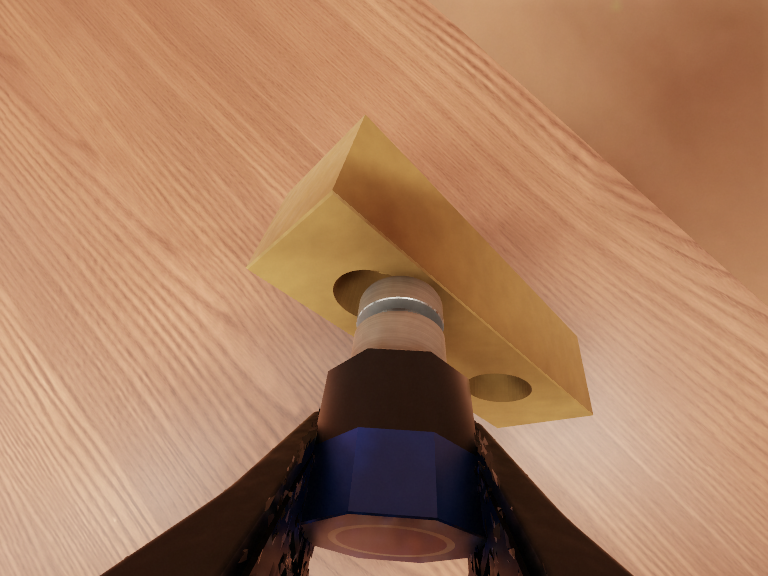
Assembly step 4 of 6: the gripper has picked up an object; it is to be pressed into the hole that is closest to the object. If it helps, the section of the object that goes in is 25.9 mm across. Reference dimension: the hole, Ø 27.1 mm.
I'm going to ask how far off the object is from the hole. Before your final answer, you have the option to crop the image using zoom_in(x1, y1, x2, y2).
zoom_in(170, 140, 600, 570)
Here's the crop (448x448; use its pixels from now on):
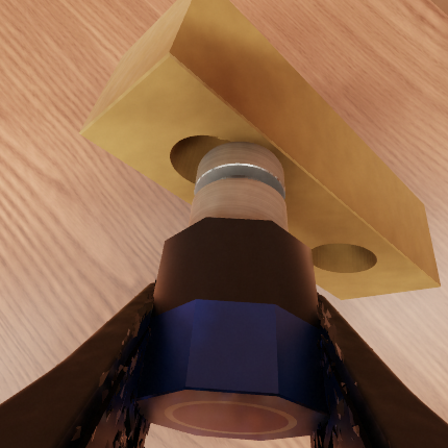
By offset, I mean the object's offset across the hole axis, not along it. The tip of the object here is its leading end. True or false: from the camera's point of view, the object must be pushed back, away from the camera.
True
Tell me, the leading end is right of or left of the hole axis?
Right
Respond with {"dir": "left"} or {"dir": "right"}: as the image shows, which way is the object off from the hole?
{"dir": "right"}
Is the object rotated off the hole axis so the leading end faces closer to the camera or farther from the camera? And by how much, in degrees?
Farther, 7.9 deg
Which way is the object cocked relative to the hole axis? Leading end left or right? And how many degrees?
Left, 4.9 deg
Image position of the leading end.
(240, 171)
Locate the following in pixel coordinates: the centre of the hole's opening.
(211, 164)
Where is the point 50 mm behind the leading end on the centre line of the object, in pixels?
(233, 344)
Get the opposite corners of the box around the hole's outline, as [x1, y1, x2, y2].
[169, 135, 254, 189]
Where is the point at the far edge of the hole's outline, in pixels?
(208, 188)
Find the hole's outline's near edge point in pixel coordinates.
(216, 136)
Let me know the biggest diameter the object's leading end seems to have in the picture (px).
84 px
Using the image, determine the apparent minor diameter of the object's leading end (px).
59 px
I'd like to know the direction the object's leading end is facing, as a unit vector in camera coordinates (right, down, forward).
[0.06, -0.68, 0.73]
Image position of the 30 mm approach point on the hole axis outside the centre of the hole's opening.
(190, 252)
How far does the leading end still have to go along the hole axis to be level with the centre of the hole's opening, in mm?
2.4 mm
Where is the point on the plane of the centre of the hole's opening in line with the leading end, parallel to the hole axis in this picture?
(241, 164)
